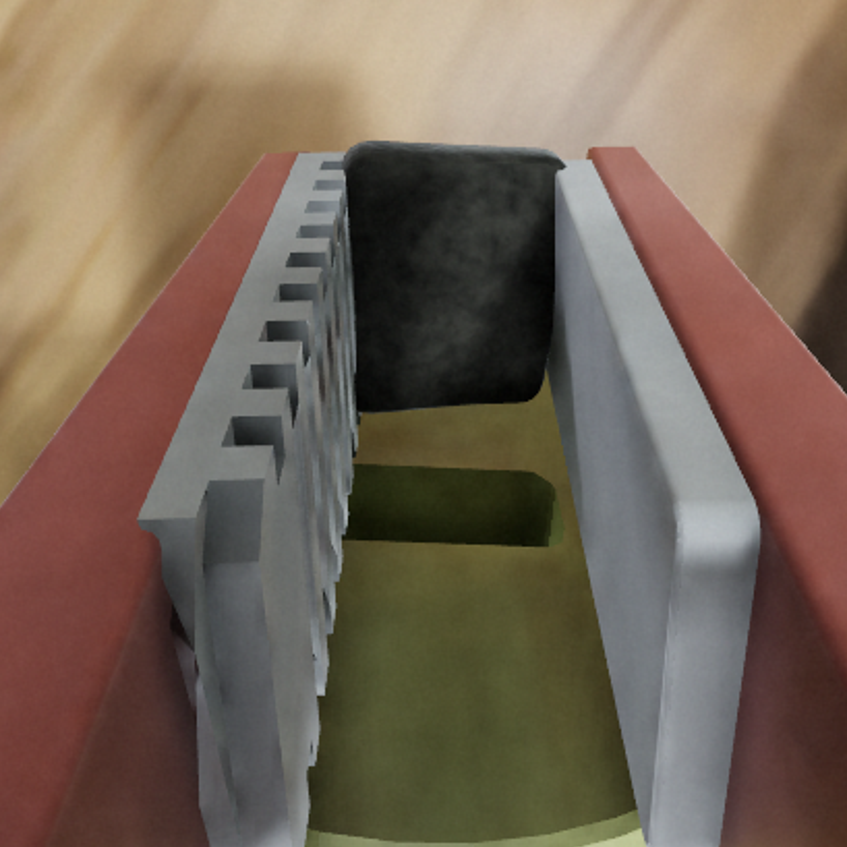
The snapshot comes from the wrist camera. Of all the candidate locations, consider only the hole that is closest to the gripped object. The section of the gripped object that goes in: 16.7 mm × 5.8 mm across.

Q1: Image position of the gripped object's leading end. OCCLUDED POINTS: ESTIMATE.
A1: (444, 401)
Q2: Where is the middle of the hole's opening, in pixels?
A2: (429, 502)
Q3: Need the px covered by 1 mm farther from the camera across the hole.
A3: 7.1
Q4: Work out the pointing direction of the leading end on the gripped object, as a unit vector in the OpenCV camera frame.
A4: [-0.08, 0.93, 0.36]
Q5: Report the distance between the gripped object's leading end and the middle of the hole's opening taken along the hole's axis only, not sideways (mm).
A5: 8.2
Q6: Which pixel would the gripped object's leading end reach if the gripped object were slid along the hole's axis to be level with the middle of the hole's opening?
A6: (437, 491)
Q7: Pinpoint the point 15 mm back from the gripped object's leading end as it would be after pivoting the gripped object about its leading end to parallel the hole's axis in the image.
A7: (458, 224)
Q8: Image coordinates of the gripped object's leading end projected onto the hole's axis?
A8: (436, 411)
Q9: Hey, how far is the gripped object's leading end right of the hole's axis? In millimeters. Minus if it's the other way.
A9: 0.6
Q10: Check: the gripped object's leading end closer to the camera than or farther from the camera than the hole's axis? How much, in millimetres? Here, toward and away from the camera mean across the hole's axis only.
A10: 1.6 mm farther
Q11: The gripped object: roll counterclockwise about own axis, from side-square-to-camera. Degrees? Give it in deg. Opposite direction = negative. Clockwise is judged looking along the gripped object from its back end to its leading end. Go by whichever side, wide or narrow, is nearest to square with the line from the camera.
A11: 11
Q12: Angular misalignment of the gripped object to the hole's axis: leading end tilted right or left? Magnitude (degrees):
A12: 0°
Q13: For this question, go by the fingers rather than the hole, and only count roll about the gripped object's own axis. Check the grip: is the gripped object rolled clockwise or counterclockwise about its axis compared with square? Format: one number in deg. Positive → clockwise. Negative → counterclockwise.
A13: -9
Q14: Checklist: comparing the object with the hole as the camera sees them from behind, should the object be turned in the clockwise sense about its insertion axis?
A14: Yes
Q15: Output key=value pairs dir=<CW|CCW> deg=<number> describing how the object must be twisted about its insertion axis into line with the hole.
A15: dir=CW deg=8
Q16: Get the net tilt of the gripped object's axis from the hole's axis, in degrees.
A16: 6
